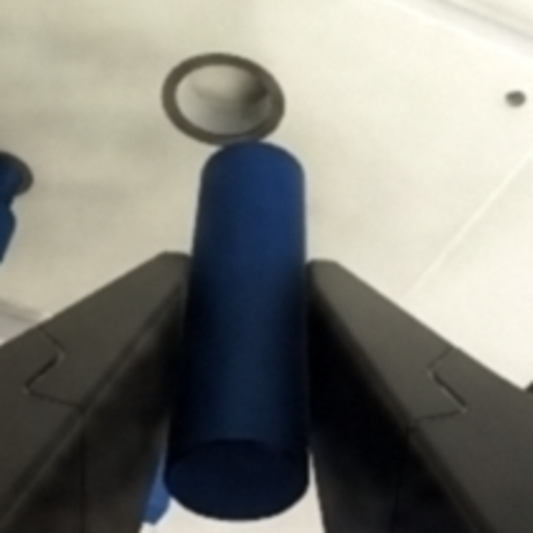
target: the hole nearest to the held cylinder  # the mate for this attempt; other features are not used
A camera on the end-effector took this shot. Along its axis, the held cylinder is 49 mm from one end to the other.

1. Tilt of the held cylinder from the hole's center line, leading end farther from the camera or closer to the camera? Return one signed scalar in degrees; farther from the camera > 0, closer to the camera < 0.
3.3

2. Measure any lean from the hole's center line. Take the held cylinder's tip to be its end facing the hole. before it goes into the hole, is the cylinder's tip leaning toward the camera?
no

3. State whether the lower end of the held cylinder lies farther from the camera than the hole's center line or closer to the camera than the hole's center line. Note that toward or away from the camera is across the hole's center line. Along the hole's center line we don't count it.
Closer

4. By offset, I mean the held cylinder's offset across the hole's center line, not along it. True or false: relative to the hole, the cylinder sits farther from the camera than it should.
False

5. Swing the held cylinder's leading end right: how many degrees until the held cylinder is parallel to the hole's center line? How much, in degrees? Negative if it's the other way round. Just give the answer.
3.0

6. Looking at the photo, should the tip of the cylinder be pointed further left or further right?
It should be pointed further right.
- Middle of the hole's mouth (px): x=223, y=102
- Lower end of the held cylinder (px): x=253, y=178
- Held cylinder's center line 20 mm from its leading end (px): x=247, y=279
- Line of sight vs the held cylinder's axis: 43.5°
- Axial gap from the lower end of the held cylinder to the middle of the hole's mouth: 21.1 mm
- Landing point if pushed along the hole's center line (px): x=265, y=90
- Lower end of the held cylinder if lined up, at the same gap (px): x=206, y=190
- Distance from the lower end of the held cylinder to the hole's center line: 8.2 mm
